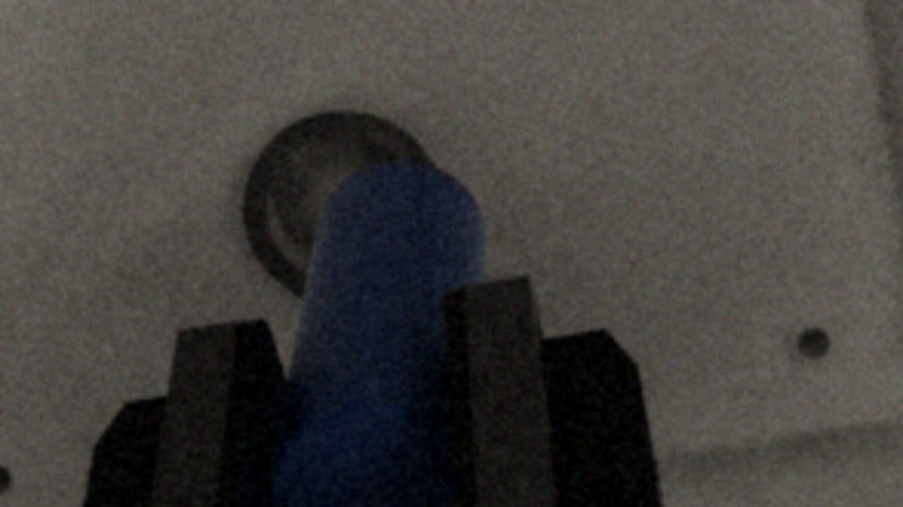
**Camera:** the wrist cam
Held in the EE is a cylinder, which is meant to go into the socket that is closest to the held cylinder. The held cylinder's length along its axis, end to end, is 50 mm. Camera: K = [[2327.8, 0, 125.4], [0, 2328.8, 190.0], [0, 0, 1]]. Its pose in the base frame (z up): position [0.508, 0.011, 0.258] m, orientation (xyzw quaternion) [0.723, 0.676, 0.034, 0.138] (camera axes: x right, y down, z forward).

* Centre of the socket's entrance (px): (344, 210)
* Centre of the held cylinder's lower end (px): (401, 235)
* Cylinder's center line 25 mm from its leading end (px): (391, 350)
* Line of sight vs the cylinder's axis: 23°
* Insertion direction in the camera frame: [0.14, -0.24, 0.96]

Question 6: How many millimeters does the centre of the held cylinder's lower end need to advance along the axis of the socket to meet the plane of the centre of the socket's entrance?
Can't tell exactly when looking along the axis: about 3 to 29 mm. A look from the side would settle it.
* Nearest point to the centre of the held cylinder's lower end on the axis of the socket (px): (332, 277)
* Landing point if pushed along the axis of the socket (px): (407, 172)
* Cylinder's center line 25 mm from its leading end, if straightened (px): (394, 312)

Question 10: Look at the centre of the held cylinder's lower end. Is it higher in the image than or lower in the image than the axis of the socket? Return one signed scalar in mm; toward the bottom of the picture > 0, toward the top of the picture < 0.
-4.5

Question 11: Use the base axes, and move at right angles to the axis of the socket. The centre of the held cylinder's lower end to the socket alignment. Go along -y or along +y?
-y

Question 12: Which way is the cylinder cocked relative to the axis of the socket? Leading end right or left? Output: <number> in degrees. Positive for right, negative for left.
0

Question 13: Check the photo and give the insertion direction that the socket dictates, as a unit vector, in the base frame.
[0.00, 0.00, -1.00]

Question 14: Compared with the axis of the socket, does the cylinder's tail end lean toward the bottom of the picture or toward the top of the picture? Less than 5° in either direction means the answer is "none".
Down
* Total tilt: 8°
